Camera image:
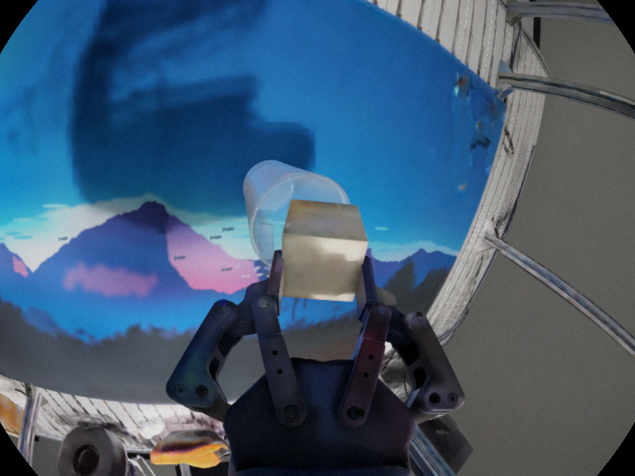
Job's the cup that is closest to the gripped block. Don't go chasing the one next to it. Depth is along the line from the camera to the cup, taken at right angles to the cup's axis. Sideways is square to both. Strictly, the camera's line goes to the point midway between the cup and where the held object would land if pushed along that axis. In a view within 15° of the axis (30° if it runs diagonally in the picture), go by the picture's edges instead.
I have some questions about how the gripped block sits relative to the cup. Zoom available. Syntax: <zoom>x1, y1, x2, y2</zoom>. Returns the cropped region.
<zoom>170, 140, 400, 370</zoom>
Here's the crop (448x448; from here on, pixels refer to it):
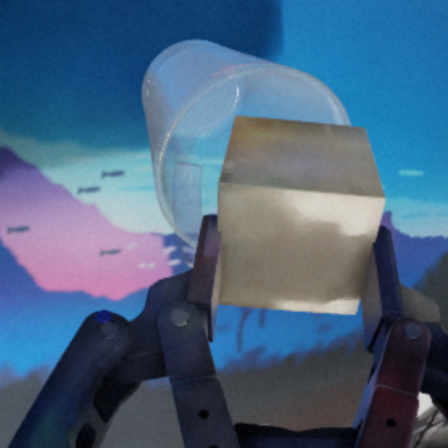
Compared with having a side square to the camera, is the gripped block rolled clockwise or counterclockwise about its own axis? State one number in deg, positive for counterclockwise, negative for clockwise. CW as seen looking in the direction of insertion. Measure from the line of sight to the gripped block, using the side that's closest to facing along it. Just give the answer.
-6
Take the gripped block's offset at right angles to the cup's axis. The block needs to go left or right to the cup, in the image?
Left
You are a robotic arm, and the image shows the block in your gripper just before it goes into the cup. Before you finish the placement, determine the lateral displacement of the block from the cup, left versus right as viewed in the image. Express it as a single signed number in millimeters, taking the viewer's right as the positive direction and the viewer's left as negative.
+8 mm
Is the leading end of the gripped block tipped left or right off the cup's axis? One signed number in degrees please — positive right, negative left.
21
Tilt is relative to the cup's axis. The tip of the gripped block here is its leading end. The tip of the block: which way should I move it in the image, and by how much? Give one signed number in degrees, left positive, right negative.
21°
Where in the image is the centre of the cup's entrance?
(262, 171)
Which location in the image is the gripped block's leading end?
(294, 177)
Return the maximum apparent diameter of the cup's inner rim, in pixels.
202
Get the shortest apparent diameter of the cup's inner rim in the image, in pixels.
170
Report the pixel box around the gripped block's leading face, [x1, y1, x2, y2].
[230, 114, 365, 231]
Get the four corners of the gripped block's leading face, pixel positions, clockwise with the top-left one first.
(235, 114), (365, 126), (345, 231), (230, 222)
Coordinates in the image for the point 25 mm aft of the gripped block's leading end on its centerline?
(294, 212)
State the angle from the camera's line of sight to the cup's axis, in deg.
33
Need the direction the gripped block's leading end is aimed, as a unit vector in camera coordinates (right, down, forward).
[0.01, -0.53, 0.85]
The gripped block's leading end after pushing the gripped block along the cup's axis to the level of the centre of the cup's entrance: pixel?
(282, 164)
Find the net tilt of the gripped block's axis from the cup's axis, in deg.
24
